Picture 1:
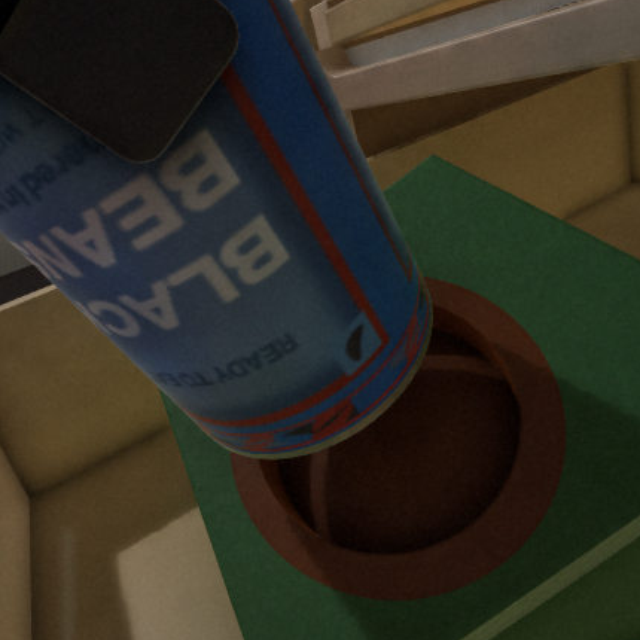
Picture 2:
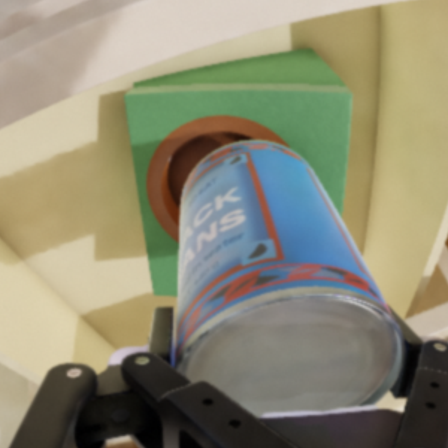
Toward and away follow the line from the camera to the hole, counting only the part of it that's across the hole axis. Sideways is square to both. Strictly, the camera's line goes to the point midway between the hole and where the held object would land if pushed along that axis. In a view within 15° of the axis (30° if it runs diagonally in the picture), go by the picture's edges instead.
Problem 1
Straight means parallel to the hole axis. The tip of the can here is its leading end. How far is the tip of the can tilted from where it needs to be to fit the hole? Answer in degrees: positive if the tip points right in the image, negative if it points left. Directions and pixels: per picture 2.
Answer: -10°
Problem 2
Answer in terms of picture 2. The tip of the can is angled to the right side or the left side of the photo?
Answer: It is angled to the left side.
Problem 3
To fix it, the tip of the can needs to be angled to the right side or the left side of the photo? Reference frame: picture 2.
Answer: It needs to be angled to the right side.
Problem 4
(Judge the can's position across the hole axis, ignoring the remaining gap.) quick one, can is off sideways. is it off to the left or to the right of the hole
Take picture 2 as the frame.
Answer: to the right
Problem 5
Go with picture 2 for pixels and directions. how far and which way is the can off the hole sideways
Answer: 16 mm right
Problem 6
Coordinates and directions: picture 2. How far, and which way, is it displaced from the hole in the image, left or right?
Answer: 16 mm right
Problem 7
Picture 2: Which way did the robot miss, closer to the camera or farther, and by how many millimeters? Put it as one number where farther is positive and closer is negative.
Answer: -7 mm
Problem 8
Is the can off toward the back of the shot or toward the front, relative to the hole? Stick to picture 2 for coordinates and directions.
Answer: Toward the front
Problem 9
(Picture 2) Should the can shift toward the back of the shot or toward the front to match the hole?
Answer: Toward the back
